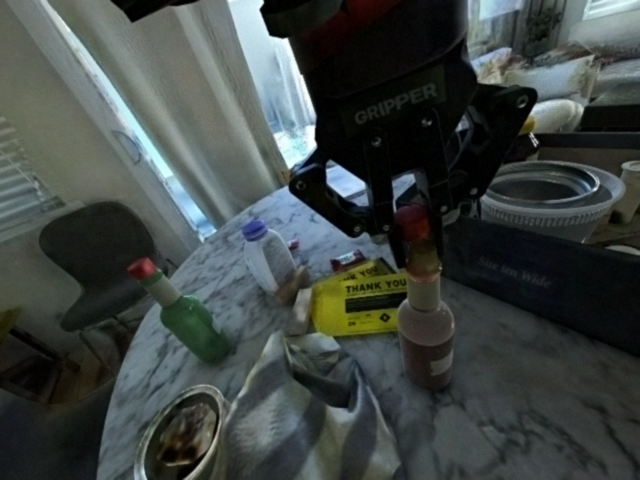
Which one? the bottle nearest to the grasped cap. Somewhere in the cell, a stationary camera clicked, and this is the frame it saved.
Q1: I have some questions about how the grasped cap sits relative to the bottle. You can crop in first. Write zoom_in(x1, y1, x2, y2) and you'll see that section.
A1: zoom_in(370, 200, 470, 300)
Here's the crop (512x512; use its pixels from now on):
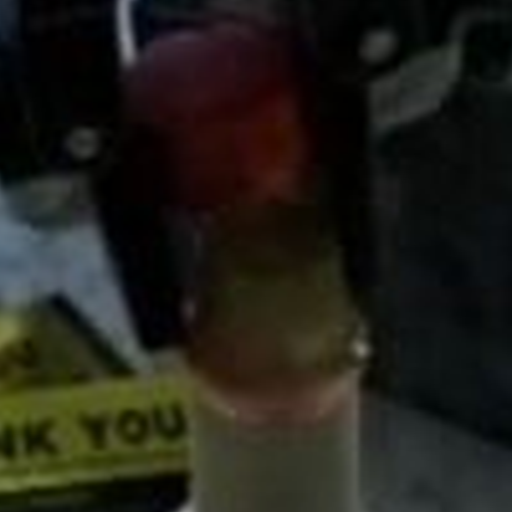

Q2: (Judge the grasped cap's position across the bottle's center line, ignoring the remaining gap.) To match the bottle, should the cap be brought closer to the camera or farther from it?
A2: Closer

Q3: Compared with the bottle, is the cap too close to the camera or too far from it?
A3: Too far

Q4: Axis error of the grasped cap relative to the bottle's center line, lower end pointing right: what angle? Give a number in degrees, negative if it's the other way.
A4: 6

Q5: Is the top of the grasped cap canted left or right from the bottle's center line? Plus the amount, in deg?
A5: 6° left
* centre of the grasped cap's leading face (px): (215,159)
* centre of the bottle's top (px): (265,237)
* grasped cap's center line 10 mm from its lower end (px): (204,103)
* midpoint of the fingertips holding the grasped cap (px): (240,286)
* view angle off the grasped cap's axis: 51°
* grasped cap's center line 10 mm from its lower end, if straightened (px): (212,99)
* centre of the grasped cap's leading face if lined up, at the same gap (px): (263,185)
